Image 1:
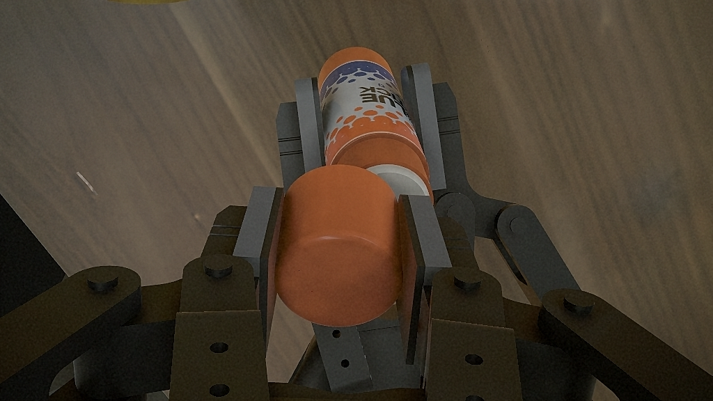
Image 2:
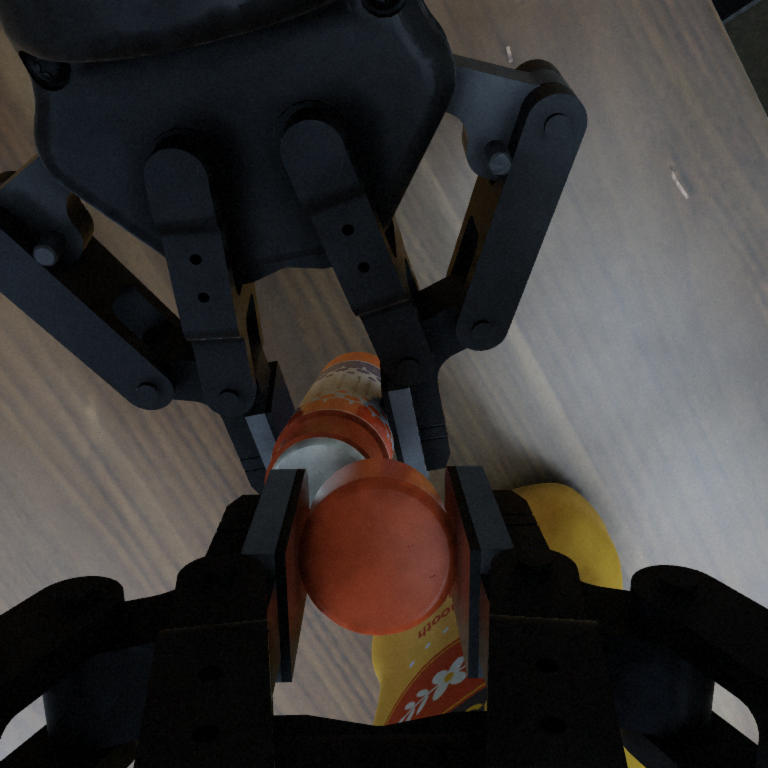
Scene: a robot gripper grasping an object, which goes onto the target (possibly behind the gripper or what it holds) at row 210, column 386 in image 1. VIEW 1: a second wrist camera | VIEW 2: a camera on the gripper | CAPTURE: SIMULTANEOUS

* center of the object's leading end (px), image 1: [340, 212]
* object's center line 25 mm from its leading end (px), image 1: [338, 286]
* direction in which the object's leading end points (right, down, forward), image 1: [0.00, -0.60, 0.80]
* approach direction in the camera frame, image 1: [-0.09, -0.47, 0.88]
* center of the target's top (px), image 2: [320, 493]
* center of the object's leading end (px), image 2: [377, 526]
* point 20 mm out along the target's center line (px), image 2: [305, 529]
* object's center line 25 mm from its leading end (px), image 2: [378, 559]
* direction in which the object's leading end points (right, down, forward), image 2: [-0.02, -0.04, 1.00]
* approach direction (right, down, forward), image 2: [0.06, -0.20, 0.98]
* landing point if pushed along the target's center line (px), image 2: [380, 511]
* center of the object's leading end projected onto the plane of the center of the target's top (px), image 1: [337, 195]
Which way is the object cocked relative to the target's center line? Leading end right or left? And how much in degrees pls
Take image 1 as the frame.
right, 7°
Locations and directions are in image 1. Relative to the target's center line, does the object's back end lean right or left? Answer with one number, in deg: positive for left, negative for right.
7
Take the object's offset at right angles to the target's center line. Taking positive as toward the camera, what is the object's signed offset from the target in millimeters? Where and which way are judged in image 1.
+6.9 mm
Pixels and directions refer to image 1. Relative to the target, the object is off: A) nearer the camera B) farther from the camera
A
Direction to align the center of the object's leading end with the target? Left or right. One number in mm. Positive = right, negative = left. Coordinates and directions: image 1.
11.0
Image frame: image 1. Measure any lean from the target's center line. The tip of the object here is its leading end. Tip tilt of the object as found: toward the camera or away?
As found, the tip is tilted 8° toward the camera.
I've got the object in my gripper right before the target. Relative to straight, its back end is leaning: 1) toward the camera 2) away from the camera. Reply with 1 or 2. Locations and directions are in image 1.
2
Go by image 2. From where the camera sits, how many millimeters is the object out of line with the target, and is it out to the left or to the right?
13.0 mm, to the right
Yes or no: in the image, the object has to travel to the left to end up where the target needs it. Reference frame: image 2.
Yes
